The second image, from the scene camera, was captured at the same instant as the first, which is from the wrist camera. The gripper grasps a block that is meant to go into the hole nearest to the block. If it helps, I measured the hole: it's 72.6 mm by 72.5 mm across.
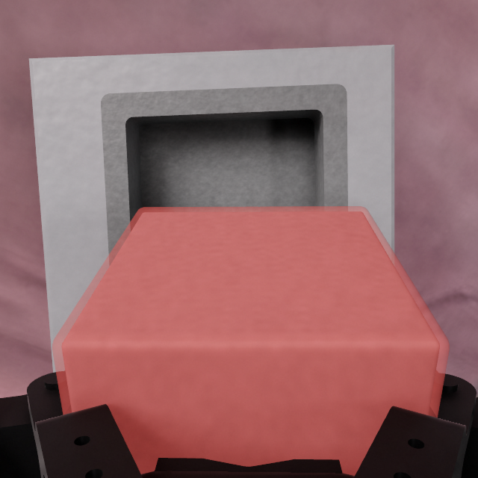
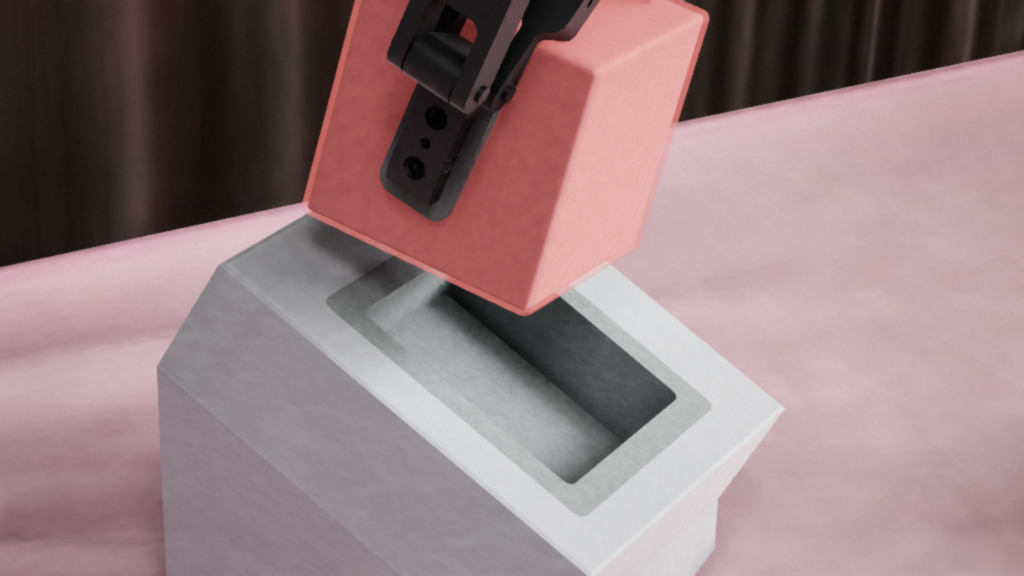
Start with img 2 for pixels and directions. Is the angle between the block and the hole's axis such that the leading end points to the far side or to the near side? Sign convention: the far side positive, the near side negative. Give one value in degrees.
-5
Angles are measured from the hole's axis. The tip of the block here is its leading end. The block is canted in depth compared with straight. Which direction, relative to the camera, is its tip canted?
Toward the camera
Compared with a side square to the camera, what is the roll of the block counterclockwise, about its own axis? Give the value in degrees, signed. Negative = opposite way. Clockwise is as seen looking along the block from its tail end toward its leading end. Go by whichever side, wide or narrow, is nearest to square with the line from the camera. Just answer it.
-22
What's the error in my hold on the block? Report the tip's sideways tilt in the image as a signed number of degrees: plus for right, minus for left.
16°
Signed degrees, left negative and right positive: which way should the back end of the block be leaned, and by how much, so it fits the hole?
+16°
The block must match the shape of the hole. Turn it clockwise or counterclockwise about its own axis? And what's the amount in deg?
counterclockwise, 2 deg
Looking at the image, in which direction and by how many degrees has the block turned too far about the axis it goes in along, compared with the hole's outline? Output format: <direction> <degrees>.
clockwise 2
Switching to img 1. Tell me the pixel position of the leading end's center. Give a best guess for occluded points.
(251, 305)
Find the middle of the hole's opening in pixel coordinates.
(226, 212)
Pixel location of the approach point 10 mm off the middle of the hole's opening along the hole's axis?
(225, 214)
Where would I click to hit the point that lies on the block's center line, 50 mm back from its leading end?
(250, 414)
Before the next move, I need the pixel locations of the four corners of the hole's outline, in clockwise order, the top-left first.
(123, 116), (323, 109), (325, 305), (134, 311)
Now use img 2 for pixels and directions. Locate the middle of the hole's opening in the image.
(525, 355)
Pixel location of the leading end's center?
(473, 230)
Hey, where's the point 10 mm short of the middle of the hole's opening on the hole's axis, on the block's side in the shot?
(543, 328)
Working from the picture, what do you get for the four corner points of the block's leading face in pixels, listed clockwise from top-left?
(296, 211), (424, 148), (642, 249), (525, 320)
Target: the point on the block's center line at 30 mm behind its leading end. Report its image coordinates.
(501, 130)
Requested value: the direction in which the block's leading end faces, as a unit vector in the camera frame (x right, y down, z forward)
[-0.25, 0.87, 0.41]
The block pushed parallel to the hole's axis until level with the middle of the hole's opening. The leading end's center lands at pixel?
(430, 295)
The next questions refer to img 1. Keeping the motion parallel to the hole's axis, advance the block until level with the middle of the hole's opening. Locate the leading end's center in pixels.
(250, 290)
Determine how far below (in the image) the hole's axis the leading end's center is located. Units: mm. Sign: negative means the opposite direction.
29.1
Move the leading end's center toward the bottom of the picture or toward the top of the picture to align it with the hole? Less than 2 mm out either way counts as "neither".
up
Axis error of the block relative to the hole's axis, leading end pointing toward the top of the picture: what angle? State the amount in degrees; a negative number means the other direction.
17
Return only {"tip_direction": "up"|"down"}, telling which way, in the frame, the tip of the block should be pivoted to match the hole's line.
{"tip_direction": "down"}
